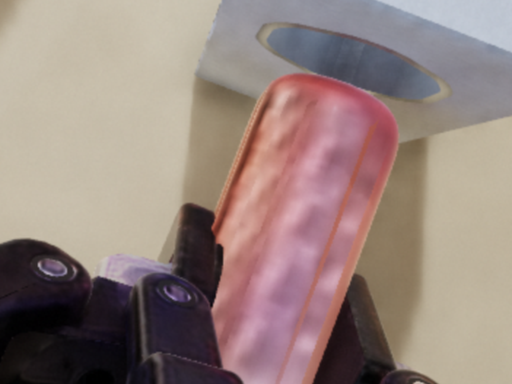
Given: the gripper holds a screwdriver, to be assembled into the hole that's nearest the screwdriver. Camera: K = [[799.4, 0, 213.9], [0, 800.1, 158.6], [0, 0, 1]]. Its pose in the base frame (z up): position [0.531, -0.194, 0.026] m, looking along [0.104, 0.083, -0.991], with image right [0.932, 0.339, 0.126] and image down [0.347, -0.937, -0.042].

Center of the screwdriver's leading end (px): (341, 85)
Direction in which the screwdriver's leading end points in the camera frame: [0.36, -0.93, 0.07]
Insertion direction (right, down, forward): [0.34, -0.94, 0.08]
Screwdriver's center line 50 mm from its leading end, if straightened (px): (255, 331)
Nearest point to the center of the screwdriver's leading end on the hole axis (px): (344, 82)
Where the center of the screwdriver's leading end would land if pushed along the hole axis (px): (346, 69)

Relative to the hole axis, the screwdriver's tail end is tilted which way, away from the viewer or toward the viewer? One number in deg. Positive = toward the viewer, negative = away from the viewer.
-1

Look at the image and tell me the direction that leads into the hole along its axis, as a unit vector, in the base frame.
[0.00, 1.00, 0.00]

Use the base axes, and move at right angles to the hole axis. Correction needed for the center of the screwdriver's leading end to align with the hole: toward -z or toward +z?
+z

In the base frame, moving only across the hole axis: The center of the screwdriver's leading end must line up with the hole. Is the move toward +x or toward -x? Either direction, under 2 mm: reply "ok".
ok

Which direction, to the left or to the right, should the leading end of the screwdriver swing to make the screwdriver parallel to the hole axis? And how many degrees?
Left, 1°

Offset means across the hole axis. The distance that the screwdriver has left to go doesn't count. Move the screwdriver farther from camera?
No

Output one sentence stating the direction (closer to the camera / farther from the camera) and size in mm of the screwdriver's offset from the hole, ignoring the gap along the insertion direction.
The screwdriver is 4 mm farther from the camera.

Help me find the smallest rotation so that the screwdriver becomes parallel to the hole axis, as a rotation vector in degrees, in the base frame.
[-1, 0, 1]
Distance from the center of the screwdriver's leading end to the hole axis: 4 mm
